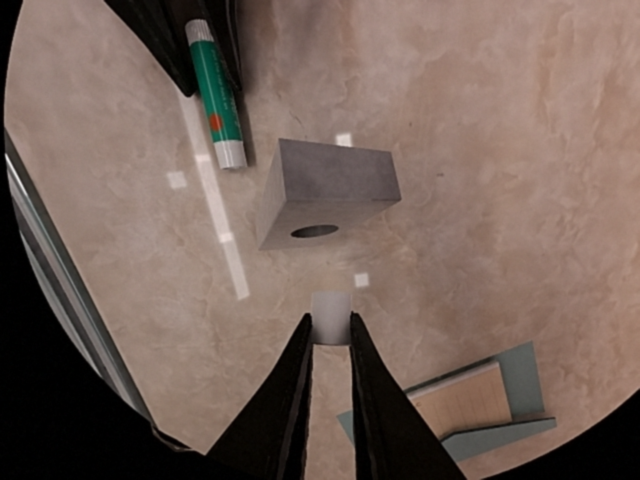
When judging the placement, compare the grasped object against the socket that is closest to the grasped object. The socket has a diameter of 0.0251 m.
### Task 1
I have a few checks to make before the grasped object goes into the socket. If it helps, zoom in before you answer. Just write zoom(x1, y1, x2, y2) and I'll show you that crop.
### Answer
zoom(210, 200, 410, 400)
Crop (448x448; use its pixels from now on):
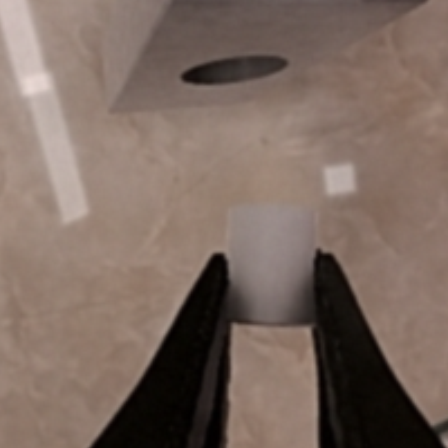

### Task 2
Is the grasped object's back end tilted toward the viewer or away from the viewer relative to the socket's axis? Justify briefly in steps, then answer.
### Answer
If it were straight, the grasped object would be seen about 94° from end-on
It's seen about 80° from end-on
Its back end leans 94 - 80 = 14° toward the viewer, so its leading end points away from the viewer
So: Toward

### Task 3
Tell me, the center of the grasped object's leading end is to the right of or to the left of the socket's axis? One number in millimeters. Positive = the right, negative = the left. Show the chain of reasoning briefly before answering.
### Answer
Leading end at (272, 212), socket at (234, 71)
Gap along the axis ≈ 32.5 mm
Pushed straight in, it lands at (251, 68)
Its miss has a component of 16.9 px to the right
Scale that way ≈ 4.32 px/mm
Offset = 16.9 / 4.32 = 3.9 mm
So: 3.9

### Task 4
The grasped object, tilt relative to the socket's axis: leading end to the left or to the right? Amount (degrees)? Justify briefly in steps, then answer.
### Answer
Leading end at (272, 212)
20 mm back along its center line: (269, 313)
If it were straight, that would be at (287, 309)
The difference has a component of 17.9 px to the left
At about 4.86 px/mm, that's 17.9 / 4.86 = 3.7 mm
Its back end leans asin(3.7 / 20) = 11° that way, so its leading end points to the right
So: Right, 11°

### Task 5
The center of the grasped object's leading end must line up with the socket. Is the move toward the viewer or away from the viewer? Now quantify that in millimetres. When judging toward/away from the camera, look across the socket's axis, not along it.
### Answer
Can't tell exactly from this view: somewhere between 4.0 mm toward and 6.0 mm away. A closer look or another angle would help.
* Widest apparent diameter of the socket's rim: 109 px
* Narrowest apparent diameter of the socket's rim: 25 px
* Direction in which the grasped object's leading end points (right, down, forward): [0.05, -0.91, 0.40]
